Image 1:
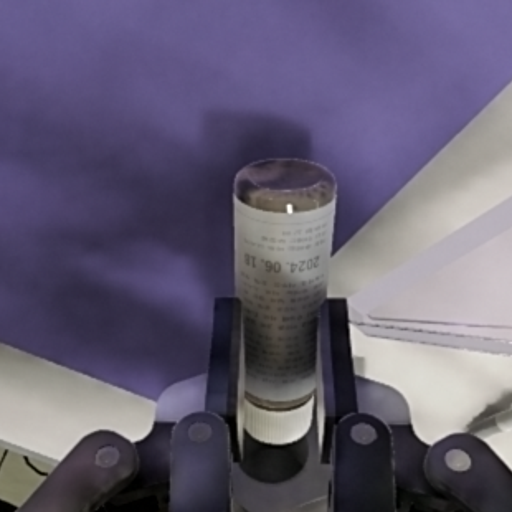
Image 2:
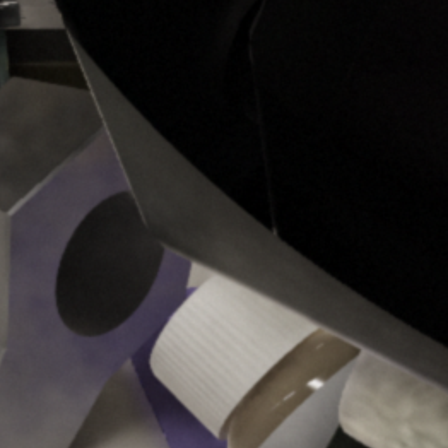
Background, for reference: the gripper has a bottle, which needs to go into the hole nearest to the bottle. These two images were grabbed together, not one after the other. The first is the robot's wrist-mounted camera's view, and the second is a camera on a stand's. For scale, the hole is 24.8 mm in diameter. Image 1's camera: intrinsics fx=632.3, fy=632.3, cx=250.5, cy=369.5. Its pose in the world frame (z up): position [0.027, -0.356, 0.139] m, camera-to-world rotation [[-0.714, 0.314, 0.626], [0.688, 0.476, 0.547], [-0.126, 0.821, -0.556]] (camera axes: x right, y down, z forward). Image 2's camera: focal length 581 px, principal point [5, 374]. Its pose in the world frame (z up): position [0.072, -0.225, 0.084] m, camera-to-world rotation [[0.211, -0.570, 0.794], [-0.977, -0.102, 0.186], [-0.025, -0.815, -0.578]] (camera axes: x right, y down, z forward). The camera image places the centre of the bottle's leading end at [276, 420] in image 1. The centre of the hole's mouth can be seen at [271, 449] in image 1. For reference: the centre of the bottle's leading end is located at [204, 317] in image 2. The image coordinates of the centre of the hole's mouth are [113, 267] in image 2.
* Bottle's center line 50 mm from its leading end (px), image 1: [281, 279]
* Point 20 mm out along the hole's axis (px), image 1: [270, 419]
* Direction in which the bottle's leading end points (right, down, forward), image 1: [0.00, 0.78, 0.63]
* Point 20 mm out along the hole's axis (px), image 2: [214, 314]
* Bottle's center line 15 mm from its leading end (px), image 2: [290, 390]
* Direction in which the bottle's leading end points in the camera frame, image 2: [-0.57, -0.67, 0.48]
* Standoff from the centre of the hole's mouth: 20 mm
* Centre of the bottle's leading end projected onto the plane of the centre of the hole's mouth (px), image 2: [105, 270]
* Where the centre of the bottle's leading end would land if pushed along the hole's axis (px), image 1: [277, 450]
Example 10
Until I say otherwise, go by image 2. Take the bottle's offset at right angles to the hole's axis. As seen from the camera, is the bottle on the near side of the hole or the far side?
near
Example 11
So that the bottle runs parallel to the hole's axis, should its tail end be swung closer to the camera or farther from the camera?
Closer
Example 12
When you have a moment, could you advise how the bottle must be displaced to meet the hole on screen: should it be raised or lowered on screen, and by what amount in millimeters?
Raised, 1 mm
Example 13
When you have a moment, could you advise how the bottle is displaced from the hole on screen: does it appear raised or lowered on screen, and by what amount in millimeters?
Lowered, 1 mm
